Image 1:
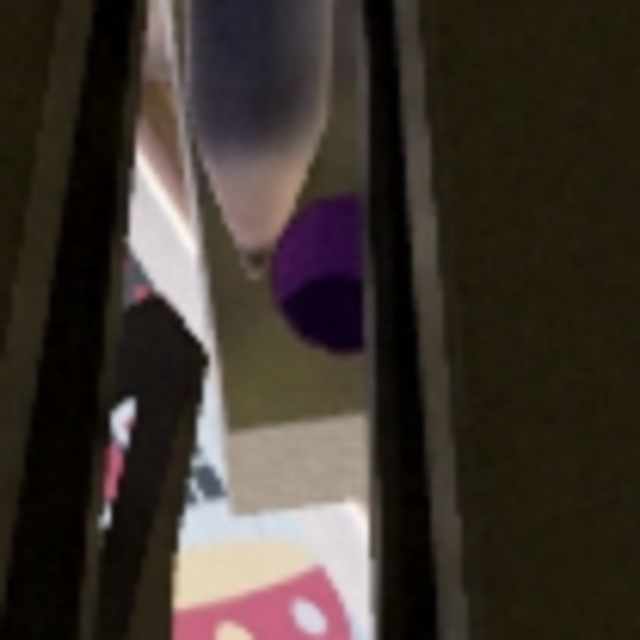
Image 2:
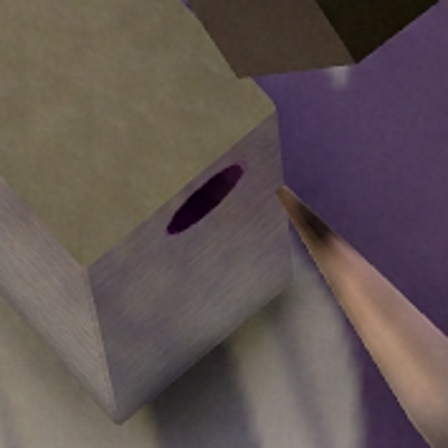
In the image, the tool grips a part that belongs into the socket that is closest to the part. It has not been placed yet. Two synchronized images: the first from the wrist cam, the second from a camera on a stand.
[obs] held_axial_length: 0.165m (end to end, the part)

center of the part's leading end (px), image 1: (256, 269)
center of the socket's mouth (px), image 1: (348, 274)
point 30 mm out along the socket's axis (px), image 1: (364, 167)
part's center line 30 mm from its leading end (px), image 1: (257, 43)
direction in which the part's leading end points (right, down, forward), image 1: [0.02, 0.56, 0.83]
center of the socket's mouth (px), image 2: (205, 199)
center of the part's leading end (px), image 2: (279, 188)
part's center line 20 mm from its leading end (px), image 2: (429, 375)
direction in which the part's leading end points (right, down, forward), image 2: [-0.63, -0.78, 0.05]
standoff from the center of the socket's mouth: 3 mm
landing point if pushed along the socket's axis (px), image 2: (254, 160)
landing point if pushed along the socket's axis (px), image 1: (256, 279)
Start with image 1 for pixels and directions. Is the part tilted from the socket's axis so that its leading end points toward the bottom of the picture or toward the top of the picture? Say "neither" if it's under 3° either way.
down
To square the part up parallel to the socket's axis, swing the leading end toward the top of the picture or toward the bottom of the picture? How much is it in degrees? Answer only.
up, 11°
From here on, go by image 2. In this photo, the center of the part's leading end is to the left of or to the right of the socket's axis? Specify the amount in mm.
right, 5 mm
